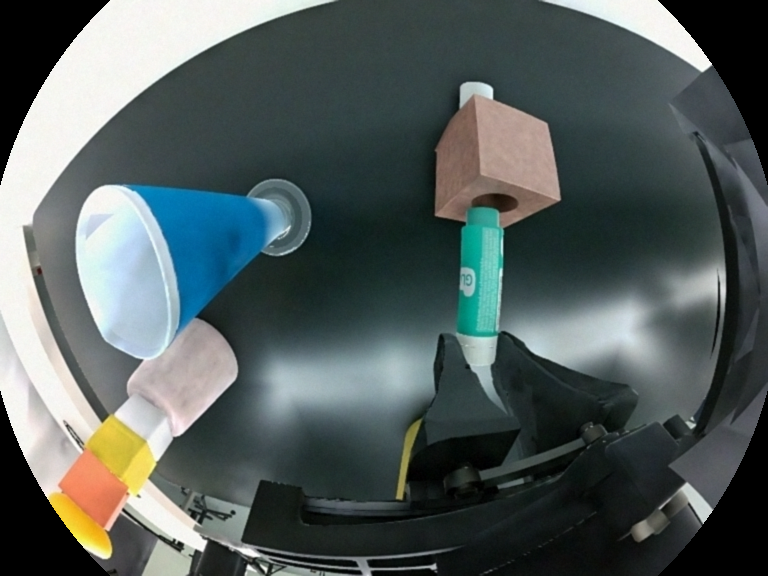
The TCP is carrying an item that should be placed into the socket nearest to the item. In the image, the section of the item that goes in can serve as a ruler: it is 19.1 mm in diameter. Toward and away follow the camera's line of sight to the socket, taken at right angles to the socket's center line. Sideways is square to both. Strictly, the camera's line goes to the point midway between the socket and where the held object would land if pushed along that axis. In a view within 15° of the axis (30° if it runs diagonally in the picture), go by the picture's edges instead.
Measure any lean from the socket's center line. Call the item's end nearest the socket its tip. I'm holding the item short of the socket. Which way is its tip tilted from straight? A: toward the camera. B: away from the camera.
A
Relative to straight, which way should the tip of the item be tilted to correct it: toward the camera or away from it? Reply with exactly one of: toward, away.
away
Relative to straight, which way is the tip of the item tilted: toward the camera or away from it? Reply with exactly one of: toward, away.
toward
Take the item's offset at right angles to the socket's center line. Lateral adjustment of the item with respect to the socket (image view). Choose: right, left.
Right
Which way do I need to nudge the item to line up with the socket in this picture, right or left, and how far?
Right, 5.8 mm
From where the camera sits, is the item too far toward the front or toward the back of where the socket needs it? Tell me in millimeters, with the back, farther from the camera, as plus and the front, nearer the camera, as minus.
+5.1 mm
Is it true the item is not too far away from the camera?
No
